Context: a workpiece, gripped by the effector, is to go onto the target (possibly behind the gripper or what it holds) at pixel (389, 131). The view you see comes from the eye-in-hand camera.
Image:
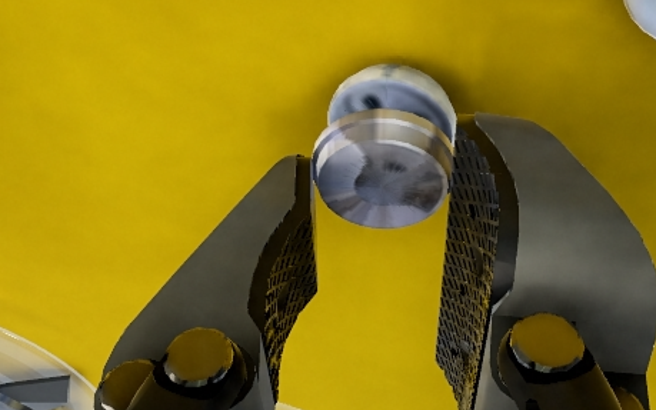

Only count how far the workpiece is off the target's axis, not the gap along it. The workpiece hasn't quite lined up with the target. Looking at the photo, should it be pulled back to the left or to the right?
It should be pulled back to the left.
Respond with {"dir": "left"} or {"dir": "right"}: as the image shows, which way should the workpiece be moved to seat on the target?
{"dir": "left"}
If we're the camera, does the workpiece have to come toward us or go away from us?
away from us
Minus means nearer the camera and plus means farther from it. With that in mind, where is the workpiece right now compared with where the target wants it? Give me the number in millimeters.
-4 mm
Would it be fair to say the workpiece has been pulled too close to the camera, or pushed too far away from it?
pulled
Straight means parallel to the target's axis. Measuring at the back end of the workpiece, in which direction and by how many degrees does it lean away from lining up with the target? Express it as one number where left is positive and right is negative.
-11°
